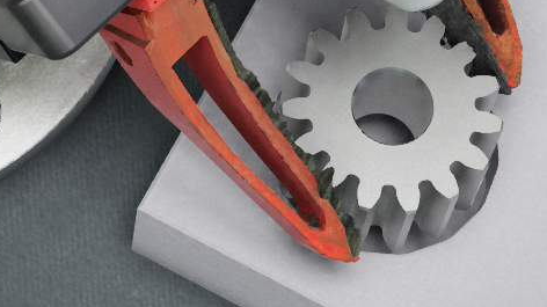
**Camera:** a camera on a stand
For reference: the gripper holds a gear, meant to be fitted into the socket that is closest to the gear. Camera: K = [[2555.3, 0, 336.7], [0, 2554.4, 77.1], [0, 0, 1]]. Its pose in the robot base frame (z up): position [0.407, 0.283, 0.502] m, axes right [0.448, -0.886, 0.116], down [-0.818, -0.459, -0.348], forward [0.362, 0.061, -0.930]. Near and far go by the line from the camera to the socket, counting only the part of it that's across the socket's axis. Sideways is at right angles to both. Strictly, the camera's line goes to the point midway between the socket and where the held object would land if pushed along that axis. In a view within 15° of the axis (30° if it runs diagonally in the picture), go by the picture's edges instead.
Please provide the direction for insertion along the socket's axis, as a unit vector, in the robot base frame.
[0.00, 0.00, -1.00]

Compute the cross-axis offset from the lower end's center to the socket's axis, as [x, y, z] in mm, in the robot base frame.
[2.1, -0.3, 0.0]

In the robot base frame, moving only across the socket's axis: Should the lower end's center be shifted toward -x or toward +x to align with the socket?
+x

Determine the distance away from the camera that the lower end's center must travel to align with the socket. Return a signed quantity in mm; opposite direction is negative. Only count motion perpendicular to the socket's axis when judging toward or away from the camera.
+2.1

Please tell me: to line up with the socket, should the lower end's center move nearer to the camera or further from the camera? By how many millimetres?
2.1 mm further

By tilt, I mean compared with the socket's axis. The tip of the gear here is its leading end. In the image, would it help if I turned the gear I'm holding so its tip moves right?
No

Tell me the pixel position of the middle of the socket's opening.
(384, 142)

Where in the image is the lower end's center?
(378, 149)

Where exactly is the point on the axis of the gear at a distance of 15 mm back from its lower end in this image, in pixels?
(386, 124)

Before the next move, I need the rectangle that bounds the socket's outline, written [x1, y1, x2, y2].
[269, 36, 498, 254]

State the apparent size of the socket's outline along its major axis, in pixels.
232

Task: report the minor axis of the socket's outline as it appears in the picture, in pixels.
215

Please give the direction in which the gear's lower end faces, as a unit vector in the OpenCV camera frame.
[-0.09, 0.35, 0.93]

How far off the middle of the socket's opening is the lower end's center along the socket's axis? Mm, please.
0.9 mm

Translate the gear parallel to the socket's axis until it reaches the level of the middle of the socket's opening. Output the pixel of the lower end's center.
(378, 151)

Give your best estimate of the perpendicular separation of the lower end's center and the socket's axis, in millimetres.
2.2
